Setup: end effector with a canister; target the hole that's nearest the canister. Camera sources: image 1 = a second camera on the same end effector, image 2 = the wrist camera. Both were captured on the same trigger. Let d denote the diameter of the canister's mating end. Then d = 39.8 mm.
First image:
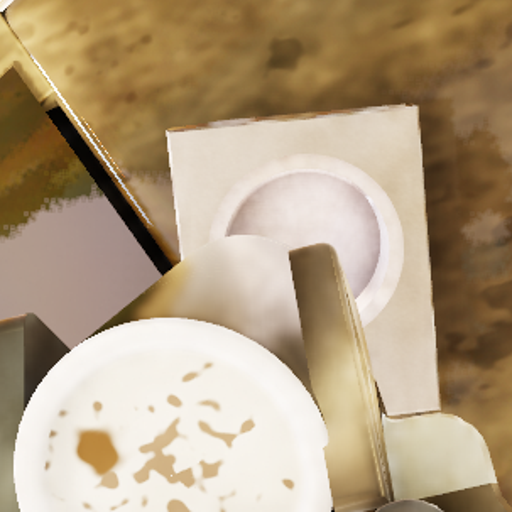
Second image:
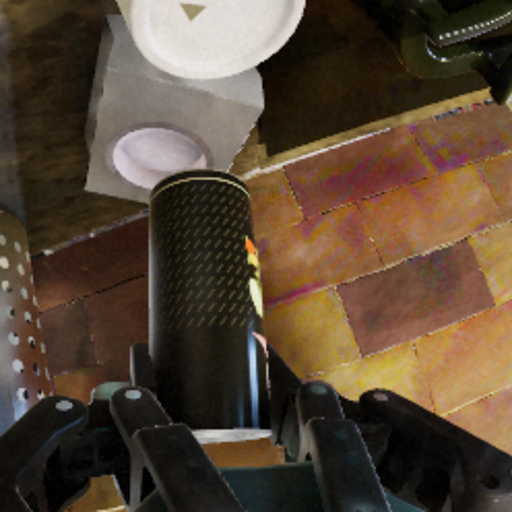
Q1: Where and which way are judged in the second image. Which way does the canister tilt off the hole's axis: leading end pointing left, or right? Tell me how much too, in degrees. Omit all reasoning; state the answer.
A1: 7° left
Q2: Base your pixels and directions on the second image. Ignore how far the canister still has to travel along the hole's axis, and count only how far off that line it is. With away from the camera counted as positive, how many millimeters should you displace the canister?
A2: 7 mm
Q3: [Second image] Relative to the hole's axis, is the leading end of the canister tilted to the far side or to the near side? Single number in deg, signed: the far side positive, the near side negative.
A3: -4
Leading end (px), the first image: (248, 323)
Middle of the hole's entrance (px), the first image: (306, 251)
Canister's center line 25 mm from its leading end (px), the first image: (233, 350)
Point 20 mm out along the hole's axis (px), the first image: (314, 265)
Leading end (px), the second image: (199, 197)
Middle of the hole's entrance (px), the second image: (159, 161)
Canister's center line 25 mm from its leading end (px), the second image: (203, 254)
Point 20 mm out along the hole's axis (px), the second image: (154, 197)
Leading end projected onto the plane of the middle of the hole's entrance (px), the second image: (201, 154)
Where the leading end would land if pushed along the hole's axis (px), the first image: (246, 301)
